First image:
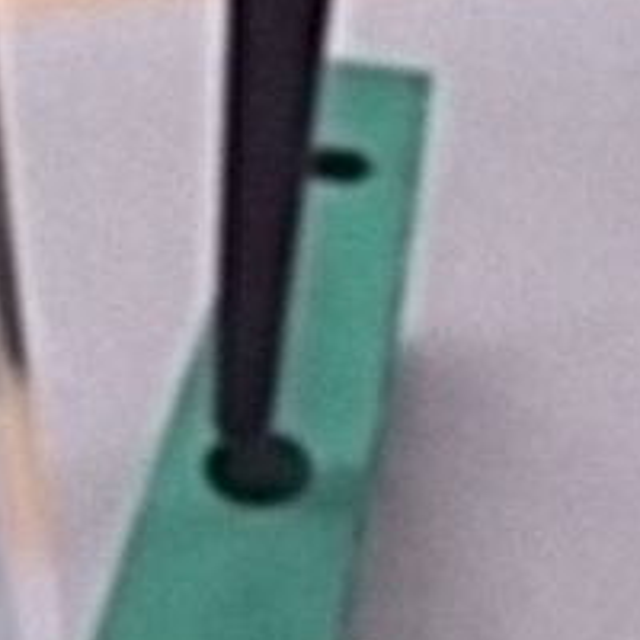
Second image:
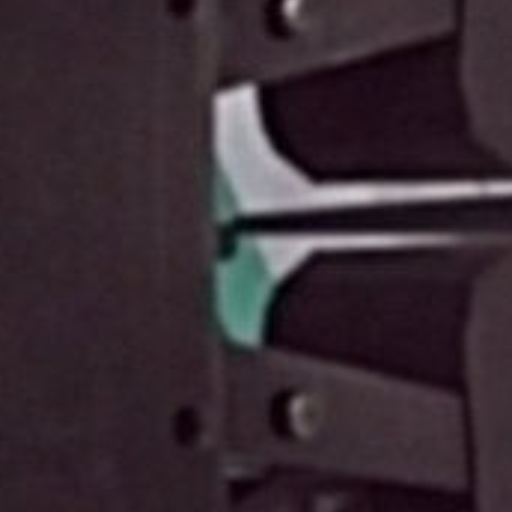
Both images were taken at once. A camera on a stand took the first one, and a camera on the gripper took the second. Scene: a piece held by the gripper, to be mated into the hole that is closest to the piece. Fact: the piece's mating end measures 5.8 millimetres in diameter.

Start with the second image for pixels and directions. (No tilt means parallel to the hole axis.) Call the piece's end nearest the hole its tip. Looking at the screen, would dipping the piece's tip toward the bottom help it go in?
Yes
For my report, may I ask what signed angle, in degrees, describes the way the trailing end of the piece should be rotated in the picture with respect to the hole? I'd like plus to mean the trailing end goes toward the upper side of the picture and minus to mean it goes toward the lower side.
+6°
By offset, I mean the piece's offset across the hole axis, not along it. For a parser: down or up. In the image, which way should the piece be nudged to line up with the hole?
down
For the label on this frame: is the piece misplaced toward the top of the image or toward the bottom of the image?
Top
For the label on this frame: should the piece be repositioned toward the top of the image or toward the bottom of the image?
Bottom
